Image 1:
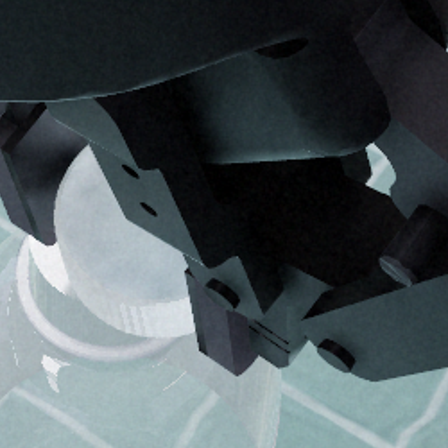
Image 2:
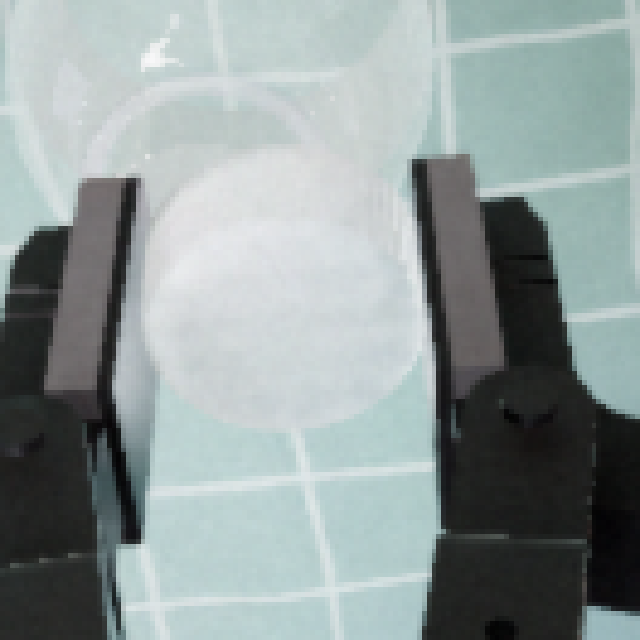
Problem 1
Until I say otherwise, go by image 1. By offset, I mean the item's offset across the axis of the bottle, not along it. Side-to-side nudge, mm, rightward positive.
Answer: -8 mm
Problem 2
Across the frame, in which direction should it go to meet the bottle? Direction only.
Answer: left
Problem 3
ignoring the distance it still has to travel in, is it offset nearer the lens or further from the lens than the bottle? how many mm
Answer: nearer the lens, 5 mm
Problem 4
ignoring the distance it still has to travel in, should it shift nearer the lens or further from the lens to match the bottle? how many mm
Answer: further from the lens, 5 mm
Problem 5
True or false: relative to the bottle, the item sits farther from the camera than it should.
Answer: False
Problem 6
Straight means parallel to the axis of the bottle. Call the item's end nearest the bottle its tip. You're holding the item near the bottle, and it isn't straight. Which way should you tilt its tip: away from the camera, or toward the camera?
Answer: toward
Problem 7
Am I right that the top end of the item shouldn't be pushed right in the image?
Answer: No
